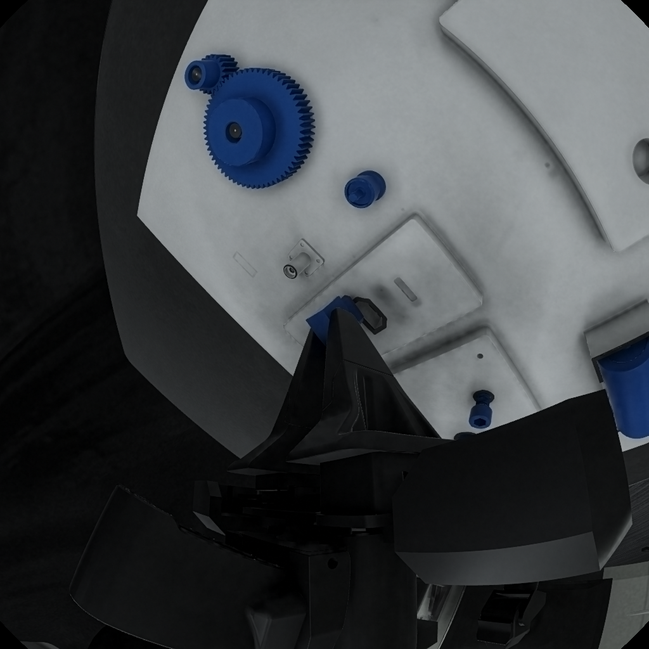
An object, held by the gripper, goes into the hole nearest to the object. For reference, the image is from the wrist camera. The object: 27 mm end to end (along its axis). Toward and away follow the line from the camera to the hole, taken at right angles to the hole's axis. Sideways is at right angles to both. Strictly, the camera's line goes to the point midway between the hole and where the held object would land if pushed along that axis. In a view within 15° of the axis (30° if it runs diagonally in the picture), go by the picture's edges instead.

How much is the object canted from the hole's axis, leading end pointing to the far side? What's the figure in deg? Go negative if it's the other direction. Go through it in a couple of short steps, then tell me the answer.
Leading end at [351, 309]
20 mm back along its center line: [333, 327]
If it were straight, that would be at [335, 333]
The difference has a component of 3.8 px to the near side
At about 1.42 px/mm, that's 3.8 / 1.42 = 2.7 mm
Its tail end leans asin(2.7 / 20) = 8° that way, so its leading end points to the far side
Answer: 8
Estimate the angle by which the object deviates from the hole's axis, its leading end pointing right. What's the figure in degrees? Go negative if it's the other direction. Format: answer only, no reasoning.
6
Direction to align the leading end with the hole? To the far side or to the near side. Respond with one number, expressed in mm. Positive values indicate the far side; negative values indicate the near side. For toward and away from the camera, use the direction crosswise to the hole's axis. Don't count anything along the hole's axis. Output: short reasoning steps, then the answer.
Leading end at [351, 309], hole at [368, 314]
Gap along the axis ≈ 4.6 mm
Pushed straight in, it lands at [354, 304]
Its miss has a component of 0.8 px to the near side
Scale that way ≈ 1.4 px/mm
Offset = 0.8 / 1.4 = 0.6 mm
Answer: 0.6
